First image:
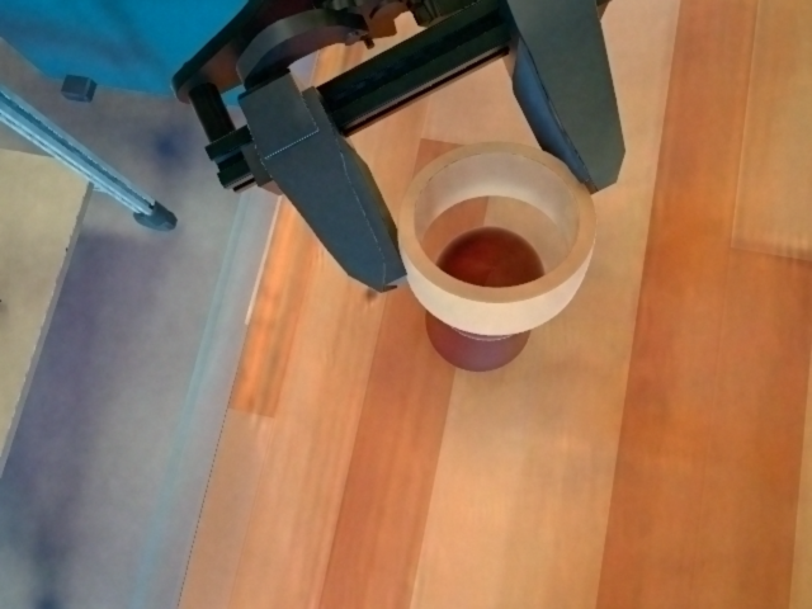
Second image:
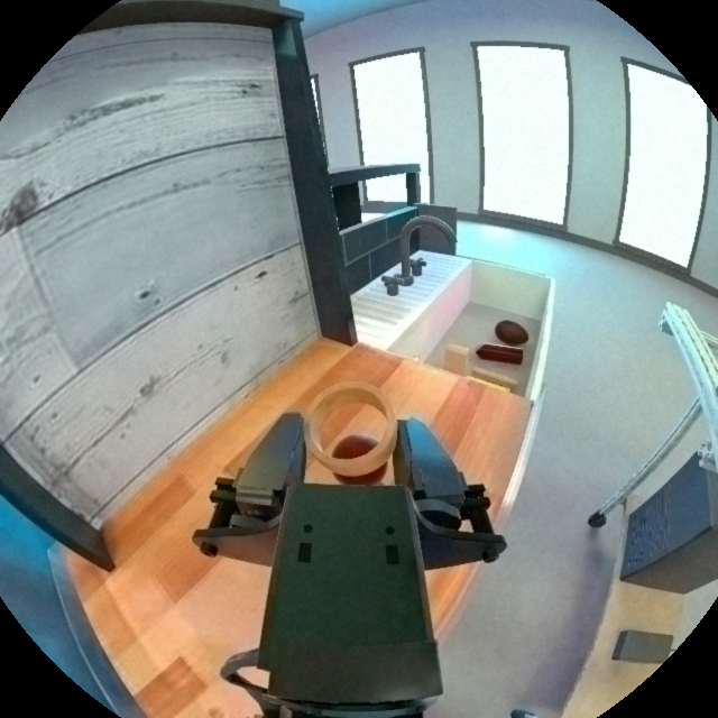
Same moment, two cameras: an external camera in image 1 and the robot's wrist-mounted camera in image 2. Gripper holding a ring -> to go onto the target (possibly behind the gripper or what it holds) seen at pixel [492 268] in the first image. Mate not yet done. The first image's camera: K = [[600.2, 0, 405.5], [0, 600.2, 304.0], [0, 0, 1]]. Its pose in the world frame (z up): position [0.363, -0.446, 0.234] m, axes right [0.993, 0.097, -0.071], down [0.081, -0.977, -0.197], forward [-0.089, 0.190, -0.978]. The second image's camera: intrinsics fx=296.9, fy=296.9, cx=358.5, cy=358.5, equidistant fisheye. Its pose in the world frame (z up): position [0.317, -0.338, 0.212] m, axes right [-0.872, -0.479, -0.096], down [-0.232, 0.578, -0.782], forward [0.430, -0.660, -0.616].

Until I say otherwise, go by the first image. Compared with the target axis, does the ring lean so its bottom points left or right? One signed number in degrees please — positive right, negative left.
5

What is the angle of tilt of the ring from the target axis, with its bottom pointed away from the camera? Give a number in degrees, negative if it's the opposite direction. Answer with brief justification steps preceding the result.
If it were straight, the ring would be seen about 17° from end-on
It's seen about 32° from end-on
Its tail end leans 32 - 17 = 15° away from the camera, so its bottom points towards the camera
So: -15

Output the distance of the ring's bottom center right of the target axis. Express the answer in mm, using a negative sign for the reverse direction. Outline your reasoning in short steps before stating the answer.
Bottom at [492, 255], target at [492, 268]
Gap along the axis ≈ 9.8 mm
Pushed straight on, it lands at [489, 266]
Its miss has a component of 2.7 px left
Scale that way ≈ 4.11 px/mm
Offset = 2.7 / 4.11 = 0.7 mm
So: -0.7
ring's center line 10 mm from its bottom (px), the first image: [494, 230]
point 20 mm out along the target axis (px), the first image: [498, 244]
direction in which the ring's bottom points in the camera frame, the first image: [0.09, 0.46, 0.88]
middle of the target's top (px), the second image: [356, 445]
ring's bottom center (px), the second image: [354, 434]
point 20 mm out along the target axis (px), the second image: [351, 419]
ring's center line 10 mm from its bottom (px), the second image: [350, 426]
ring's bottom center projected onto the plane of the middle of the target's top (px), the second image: [356, 446]
